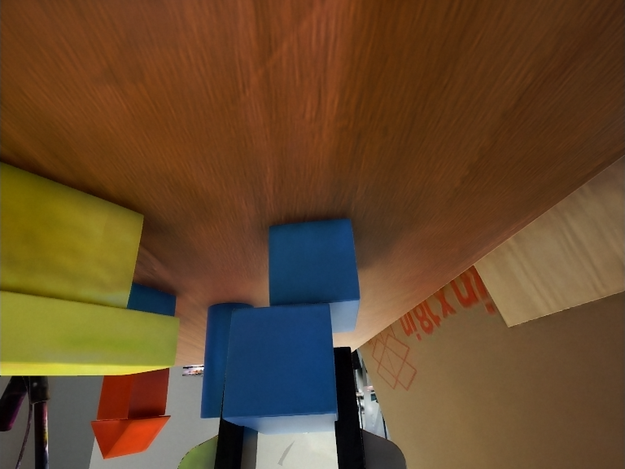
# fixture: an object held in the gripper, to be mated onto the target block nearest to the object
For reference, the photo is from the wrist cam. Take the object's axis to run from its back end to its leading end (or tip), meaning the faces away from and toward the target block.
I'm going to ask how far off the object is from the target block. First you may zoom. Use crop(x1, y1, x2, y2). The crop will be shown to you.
crop(80, 119, 430, 469)
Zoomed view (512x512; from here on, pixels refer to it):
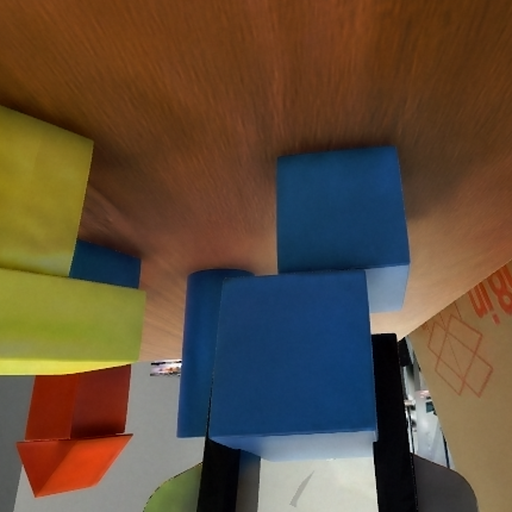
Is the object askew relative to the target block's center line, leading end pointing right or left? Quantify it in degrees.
1 degree right
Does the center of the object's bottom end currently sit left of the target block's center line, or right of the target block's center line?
Left
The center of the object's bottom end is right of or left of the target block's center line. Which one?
Left
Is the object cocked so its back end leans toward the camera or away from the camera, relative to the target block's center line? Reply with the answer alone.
Toward
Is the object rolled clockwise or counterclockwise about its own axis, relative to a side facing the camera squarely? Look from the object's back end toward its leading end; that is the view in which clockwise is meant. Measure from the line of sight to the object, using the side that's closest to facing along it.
Counterclockwise
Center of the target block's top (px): (352, 297)
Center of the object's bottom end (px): (311, 317)
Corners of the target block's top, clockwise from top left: (274, 275), (413, 264), (403, 311), (312, 318)
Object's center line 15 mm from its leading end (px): (311, 381)
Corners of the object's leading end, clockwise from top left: (221, 276), (366, 267), (370, 345), (274, 351)
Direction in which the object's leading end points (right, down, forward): [-0.04, -0.83, 0.56]
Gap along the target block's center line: 5.1 mm
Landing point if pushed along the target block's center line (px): (310, 297)
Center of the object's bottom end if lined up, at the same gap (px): (353, 317)
